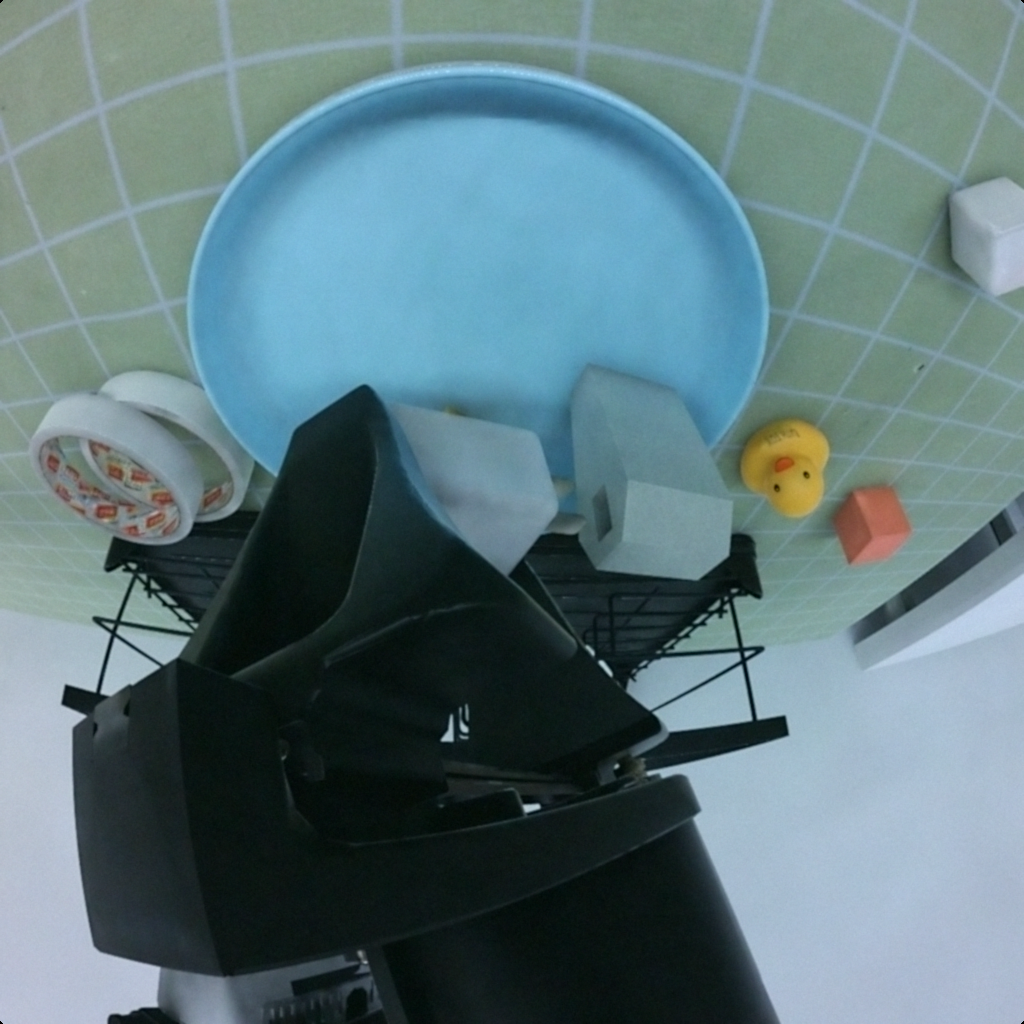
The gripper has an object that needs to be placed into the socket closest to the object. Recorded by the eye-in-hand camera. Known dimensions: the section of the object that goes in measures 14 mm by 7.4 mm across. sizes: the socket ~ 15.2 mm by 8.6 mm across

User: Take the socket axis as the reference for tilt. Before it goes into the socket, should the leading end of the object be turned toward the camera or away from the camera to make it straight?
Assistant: toward

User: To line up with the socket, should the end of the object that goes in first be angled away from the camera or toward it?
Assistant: toward

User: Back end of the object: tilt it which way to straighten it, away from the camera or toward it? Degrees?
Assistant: Away from the camera, 9°

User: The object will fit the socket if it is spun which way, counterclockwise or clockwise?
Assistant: clockwise

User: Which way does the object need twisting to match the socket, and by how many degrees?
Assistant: Clockwise, 6°
